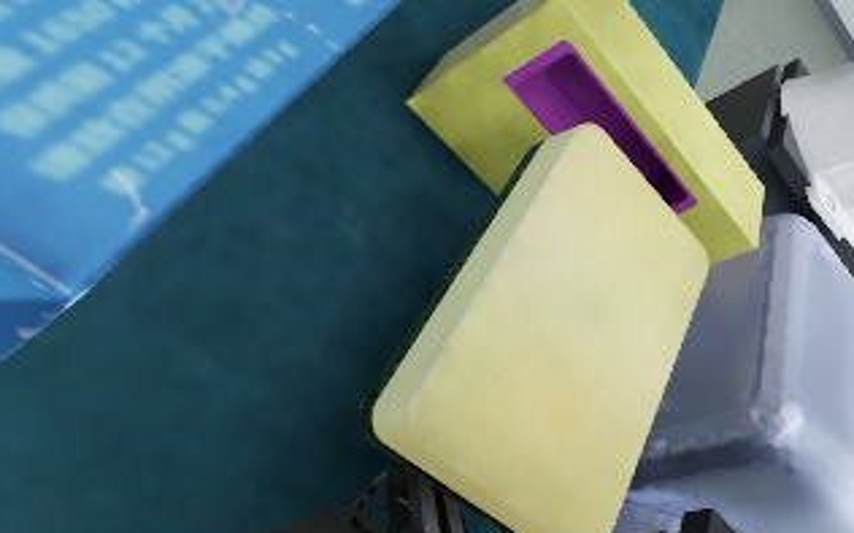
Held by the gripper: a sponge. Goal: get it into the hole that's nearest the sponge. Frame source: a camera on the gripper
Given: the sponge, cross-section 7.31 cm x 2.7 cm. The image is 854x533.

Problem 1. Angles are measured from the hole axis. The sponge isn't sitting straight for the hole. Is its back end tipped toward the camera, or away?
Away
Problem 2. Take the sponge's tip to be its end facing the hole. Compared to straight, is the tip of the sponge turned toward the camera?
Yes
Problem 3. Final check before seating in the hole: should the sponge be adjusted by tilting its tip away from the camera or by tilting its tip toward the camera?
It should be adjusted by tilting its tip 11° away from the camera.
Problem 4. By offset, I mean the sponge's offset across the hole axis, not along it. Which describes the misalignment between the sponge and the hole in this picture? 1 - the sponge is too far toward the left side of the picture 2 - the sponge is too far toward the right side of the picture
2
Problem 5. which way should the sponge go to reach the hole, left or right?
left
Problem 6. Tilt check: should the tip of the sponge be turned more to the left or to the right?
left
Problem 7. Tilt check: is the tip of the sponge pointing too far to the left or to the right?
right
